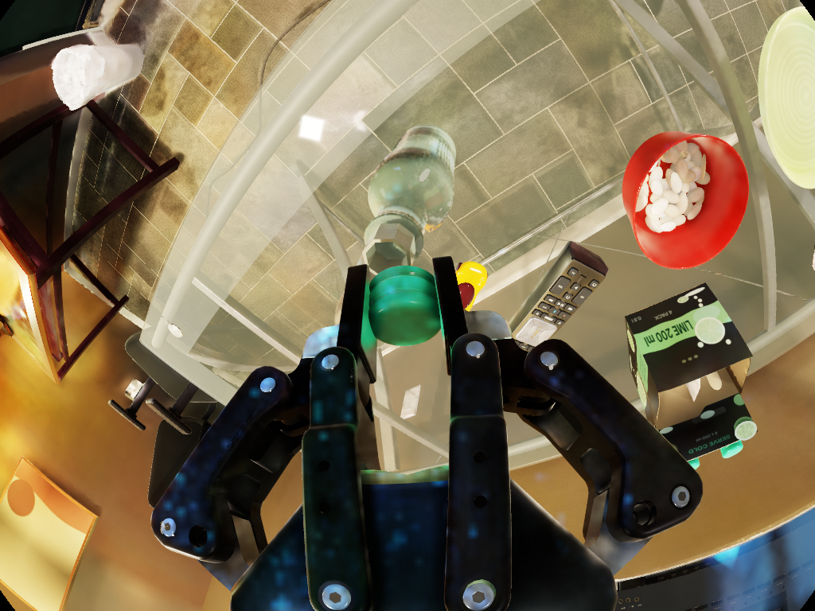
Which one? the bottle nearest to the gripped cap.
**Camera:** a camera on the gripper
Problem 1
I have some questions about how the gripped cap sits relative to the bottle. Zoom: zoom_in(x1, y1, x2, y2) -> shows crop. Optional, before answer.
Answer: zoom_in(310, 210, 480, 380)
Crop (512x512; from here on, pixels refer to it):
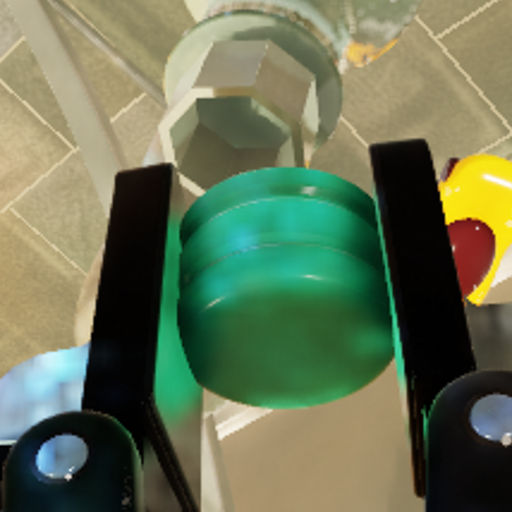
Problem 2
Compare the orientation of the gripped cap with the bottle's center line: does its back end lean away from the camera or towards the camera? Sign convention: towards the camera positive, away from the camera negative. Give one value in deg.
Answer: -6
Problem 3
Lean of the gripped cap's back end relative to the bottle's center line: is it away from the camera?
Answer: yes
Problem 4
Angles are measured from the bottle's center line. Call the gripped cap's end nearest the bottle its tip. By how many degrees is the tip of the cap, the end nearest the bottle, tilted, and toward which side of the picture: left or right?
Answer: 13° to the left
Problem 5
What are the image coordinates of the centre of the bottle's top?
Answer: (232, 149)
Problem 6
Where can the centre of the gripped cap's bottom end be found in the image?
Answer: (282, 242)
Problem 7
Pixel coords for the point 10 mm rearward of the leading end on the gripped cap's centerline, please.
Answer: (285, 305)
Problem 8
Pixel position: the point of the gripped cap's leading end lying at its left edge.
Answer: (177, 228)
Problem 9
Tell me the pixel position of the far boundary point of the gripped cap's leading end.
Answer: (258, 307)
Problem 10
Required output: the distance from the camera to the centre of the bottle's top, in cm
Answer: 13.8 cm
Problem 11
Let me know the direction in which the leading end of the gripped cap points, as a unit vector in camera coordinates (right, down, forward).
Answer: [-0.04, -0.77, 0.64]
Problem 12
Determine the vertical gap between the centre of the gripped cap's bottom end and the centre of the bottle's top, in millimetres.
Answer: 16 mm
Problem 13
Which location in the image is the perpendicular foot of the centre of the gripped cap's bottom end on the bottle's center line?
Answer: (206, 222)
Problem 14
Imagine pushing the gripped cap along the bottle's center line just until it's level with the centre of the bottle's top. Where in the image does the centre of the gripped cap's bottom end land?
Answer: (301, 167)
